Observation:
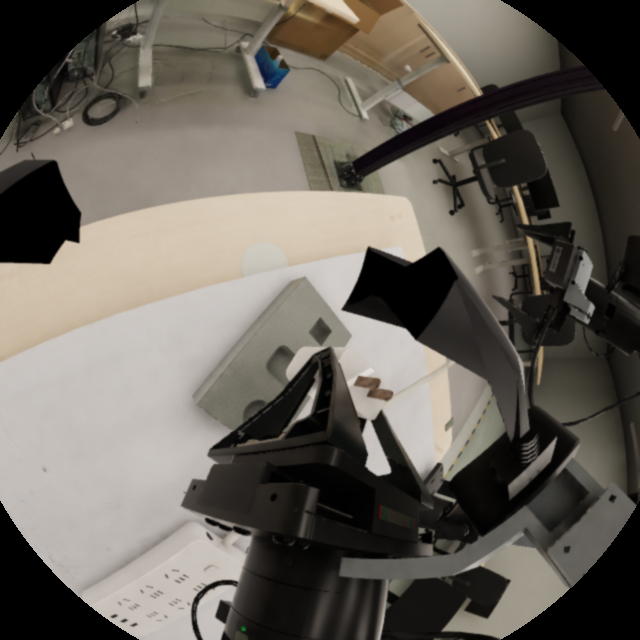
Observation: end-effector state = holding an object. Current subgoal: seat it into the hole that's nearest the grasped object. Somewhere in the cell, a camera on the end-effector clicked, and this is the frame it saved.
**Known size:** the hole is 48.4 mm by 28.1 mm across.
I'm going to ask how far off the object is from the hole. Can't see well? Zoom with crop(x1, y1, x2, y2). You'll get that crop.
crop(260, 250, 490, 480)
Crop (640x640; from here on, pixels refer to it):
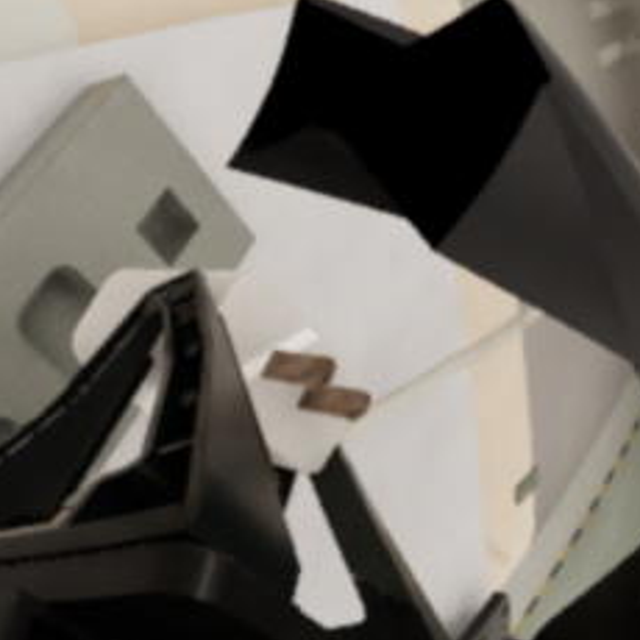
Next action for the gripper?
Tilt the object's rear end 2.5° away from the camera, pivoting on its leading end. Roll it 4.5° clockwise, as seen from its rear end. Move the object 7.8 mm away from the camera. Then slide it straight in.
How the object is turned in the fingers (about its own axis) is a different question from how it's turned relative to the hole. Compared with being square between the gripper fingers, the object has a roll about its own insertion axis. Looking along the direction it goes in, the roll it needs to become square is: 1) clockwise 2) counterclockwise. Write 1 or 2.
1
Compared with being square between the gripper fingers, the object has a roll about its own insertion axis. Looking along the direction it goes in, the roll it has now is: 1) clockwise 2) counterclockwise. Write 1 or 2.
2
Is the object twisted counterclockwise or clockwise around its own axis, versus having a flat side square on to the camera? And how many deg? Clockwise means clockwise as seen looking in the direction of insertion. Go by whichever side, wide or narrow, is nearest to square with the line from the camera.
23.0° clockwise
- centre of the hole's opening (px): (86, 338)
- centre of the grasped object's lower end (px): (152, 354)
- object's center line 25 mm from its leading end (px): (213, 366)
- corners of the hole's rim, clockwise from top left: (63, 255), (156, 349), (109, 416), (7, 325)
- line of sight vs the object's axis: 34.7°
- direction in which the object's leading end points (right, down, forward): [-0.57, 0.07, 0.81]
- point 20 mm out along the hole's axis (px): (121, 347)
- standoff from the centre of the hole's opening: 45.7 mm
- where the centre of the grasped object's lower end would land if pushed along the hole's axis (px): (65, 333)
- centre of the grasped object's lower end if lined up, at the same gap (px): (175, 360)
